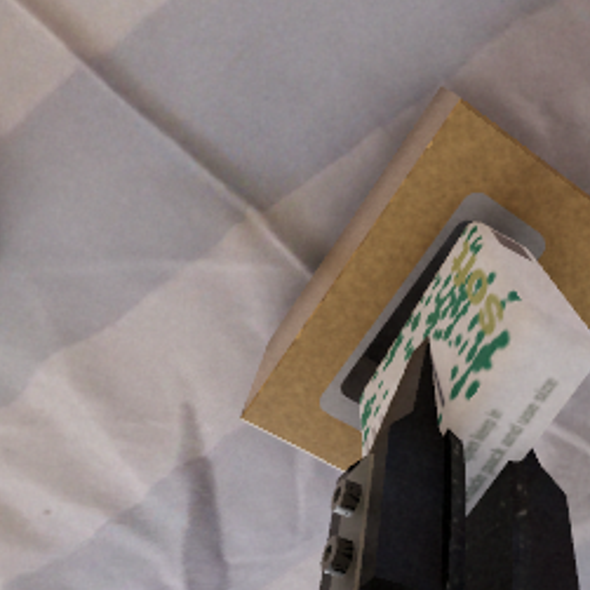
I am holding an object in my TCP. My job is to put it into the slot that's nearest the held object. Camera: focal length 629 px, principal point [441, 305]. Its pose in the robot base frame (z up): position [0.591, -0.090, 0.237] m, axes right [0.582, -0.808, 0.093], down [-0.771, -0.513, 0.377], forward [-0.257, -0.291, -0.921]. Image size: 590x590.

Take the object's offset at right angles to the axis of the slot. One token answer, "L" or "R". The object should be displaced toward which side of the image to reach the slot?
L
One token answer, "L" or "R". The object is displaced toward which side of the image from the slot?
R
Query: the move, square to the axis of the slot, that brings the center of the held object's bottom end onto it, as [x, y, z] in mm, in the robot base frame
[-4.4, -0.3, 0.0]
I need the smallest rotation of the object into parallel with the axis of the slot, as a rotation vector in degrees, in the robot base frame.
[-5, 1, 0]
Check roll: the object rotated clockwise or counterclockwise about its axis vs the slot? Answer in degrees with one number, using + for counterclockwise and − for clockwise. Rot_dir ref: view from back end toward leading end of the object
5
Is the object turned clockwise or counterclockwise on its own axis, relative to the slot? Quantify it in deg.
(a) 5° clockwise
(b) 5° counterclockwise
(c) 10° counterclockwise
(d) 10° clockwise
b
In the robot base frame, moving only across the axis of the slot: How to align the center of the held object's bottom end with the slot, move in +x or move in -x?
-x
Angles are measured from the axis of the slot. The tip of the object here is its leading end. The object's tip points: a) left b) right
a
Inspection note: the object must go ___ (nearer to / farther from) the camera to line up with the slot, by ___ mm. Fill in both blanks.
Farther from, 3.3 mm
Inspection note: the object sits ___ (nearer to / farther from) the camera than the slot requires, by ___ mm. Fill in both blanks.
Nearer to, 3.3 mm
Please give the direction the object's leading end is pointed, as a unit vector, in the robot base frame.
[0.02, 0.09, -1.00]
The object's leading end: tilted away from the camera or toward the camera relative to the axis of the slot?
Toward
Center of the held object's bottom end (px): [440, 326]
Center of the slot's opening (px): [428, 326]
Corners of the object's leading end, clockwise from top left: [470, 216], [528, 248], [413, 420], [357, 398]
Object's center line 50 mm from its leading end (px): [481, 454]
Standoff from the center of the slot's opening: 0.81 cm
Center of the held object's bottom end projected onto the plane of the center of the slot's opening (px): [437, 313]
